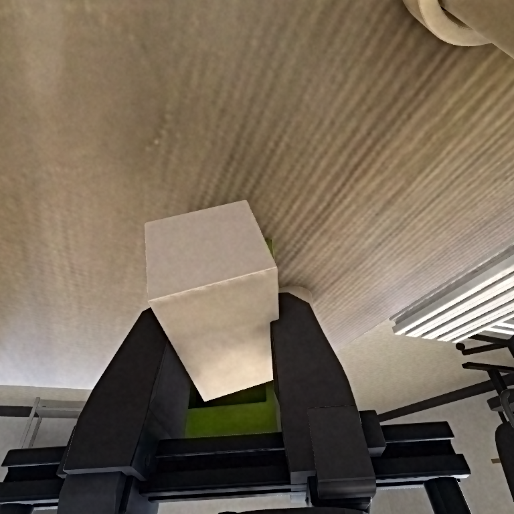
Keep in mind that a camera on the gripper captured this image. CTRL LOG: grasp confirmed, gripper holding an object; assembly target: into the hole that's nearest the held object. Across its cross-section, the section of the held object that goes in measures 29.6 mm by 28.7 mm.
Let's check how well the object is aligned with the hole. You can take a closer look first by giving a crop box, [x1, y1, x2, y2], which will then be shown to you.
[80, 170, 360, 450]
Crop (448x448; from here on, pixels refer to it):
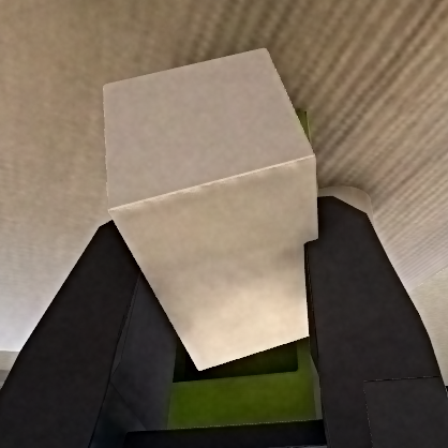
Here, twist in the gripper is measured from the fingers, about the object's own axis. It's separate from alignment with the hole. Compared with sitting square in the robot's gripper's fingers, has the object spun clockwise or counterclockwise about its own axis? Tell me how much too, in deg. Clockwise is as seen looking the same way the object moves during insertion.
Counterclockwise, 14°
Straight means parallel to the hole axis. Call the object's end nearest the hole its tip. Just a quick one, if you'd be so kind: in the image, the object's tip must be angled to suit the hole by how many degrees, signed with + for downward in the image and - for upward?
-7°
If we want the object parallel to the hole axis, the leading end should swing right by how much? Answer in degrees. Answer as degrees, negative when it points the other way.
5
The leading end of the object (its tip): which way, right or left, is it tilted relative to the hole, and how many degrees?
Left, 5°
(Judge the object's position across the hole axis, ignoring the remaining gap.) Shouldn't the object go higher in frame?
No
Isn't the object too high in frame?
Yes
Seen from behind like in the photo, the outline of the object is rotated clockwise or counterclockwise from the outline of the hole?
counterclockwise
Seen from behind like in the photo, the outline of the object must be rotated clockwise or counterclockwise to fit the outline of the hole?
clockwise
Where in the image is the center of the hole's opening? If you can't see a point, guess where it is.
(231, 310)
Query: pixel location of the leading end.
(247, 297)
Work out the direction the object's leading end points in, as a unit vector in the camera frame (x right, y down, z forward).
[0.07, 0.69, 0.72]
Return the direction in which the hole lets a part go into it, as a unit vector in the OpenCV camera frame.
[0.15, 0.60, 0.79]
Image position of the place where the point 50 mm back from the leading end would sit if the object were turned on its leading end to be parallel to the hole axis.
(186, 196)
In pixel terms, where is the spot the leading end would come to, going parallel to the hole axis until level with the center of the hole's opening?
(251, 303)
